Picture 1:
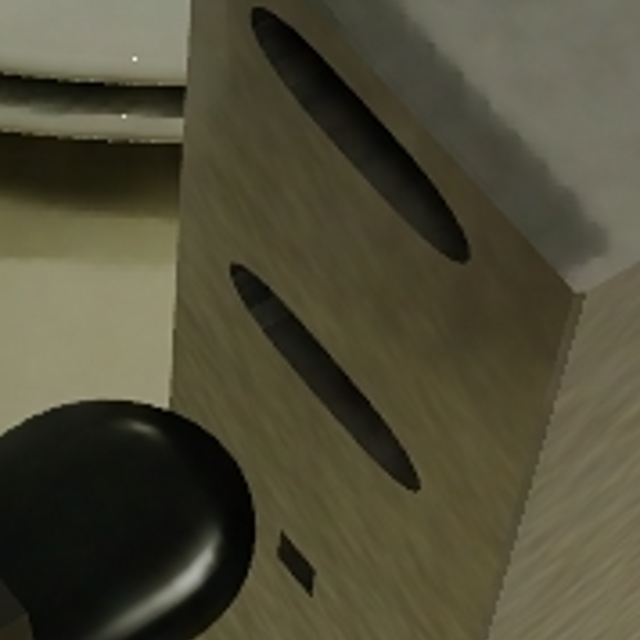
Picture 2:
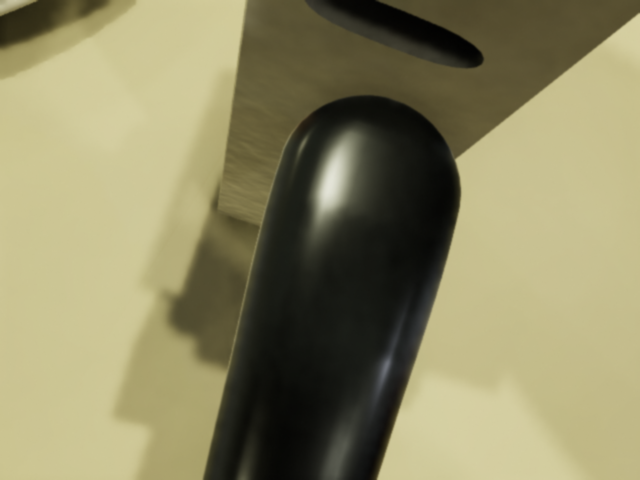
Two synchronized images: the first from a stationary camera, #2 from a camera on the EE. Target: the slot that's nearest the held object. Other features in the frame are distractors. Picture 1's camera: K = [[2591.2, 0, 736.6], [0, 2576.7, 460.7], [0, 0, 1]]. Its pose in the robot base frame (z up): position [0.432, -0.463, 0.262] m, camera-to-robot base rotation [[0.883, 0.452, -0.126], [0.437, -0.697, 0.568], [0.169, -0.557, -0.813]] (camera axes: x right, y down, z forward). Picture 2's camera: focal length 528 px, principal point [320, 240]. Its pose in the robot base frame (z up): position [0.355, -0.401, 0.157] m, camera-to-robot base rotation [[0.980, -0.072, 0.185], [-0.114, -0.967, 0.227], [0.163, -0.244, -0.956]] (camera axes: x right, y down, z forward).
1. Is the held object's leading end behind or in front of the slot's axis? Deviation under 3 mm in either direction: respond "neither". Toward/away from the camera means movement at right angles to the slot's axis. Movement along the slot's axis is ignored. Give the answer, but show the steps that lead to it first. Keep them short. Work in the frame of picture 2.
Picture 2: leading end at [393, 100], slot at [395, 29]
Picture 1: leading end at [227, 449], slot at [323, 375]
Let g be the gap along the axis, d the offset away from picture 2's camera, and s the offset to the right in picture 2
s ≈ 1.9 mm
In picture 2 it looks 7.3 mm out along the axis: 0.78 g + 0.63 d - 0.01 s = 7.3
In picture 1 it looks 1.2 mm across the axis (down is positive): 0.61 d + 0.8 s = 1.2
Solving: g = 9.8 mm, d = -0.5 mm
Answer: neither

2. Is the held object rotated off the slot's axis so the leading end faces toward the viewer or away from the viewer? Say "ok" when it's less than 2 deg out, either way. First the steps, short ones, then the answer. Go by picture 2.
Leading end at [393, 100]
30 mm back along its center line: [328, 358]
If it were straight, that would be at [327, 356]
The difference has a component of 2.2 px away from the viewer
At about 0.78 px/mm, that's 2.2 / 0.78 = 2.8 mm
Its tail end leans asin(2.8 / 30) = 5° that way, so its leading end points toward the viewer
Answer: toward
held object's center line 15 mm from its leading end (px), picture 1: [52, 565]
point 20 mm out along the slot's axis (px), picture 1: [93, 506]
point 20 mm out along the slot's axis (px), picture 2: [356, 175]
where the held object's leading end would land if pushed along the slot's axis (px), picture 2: [411, 30]
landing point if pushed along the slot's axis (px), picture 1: [338, 385]
